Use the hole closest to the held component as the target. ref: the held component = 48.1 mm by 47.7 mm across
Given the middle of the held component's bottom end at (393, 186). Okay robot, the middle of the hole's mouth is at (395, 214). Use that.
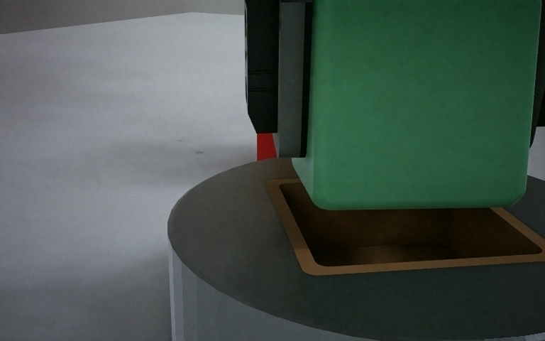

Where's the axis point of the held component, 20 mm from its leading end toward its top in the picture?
(397, 107)

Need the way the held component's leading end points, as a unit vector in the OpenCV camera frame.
[0.00, 0.98, 0.20]

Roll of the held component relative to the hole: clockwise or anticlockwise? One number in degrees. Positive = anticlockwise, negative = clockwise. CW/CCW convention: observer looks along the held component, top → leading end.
-5

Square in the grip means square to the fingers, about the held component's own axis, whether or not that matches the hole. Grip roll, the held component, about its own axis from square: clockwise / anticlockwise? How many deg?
0°

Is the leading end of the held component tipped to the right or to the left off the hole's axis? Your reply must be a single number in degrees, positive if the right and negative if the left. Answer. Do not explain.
2

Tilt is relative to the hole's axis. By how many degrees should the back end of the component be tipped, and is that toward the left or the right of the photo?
2°, toward the right.

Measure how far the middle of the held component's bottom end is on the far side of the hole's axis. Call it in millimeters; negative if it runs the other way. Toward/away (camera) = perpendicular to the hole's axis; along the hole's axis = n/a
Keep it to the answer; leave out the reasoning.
3.2

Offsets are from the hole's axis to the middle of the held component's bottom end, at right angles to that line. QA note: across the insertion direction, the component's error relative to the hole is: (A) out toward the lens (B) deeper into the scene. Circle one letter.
B

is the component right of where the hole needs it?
no

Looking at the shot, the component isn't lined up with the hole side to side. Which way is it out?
Left

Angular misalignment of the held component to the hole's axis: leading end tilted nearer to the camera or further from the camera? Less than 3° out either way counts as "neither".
Nearer

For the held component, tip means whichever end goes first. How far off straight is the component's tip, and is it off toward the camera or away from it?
7°, toward the camera

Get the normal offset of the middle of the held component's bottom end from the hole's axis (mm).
3.3
